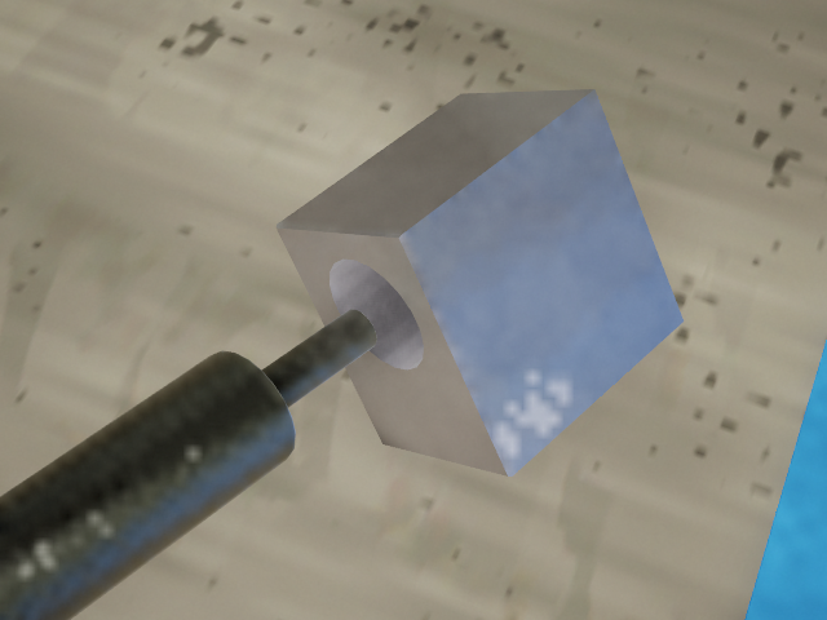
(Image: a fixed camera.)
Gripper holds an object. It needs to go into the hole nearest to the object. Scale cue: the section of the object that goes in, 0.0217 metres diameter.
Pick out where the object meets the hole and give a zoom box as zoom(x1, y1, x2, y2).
zoom(20, 130, 510, 620)
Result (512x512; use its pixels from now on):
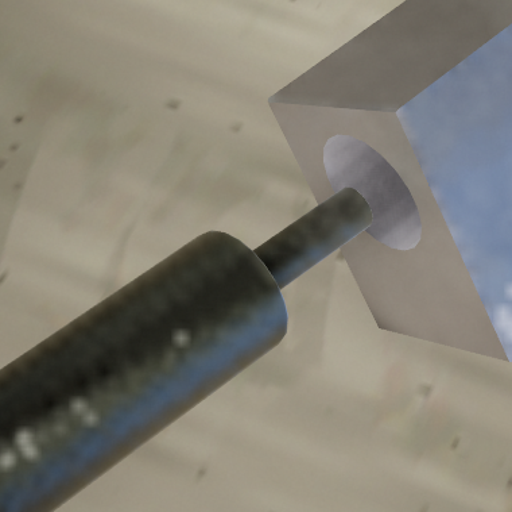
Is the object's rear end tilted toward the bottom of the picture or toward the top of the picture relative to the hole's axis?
up
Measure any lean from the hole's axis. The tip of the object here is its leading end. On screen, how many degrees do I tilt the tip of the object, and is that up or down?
2.5°, up
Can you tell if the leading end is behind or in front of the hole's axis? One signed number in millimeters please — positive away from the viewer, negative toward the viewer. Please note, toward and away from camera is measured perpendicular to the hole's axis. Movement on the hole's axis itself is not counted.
0
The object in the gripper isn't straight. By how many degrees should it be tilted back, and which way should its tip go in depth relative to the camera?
2.8°, tip toward the camera
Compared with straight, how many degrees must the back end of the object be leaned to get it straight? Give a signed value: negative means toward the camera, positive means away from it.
+2.8°
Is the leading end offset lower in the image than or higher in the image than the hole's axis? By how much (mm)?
0 mm
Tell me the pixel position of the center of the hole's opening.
(371, 193)
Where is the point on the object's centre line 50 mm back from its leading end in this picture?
(128, 367)
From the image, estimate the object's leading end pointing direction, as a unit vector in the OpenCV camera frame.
[0.70, -0.50, 0.52]
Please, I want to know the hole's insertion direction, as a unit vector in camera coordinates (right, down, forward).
[0.69, -0.54, 0.48]
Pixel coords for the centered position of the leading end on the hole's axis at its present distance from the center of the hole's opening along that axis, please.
(356, 204)
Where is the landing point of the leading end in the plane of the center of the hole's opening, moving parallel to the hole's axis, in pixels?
(372, 194)
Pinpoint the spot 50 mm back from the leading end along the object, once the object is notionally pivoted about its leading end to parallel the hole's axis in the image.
(132, 382)
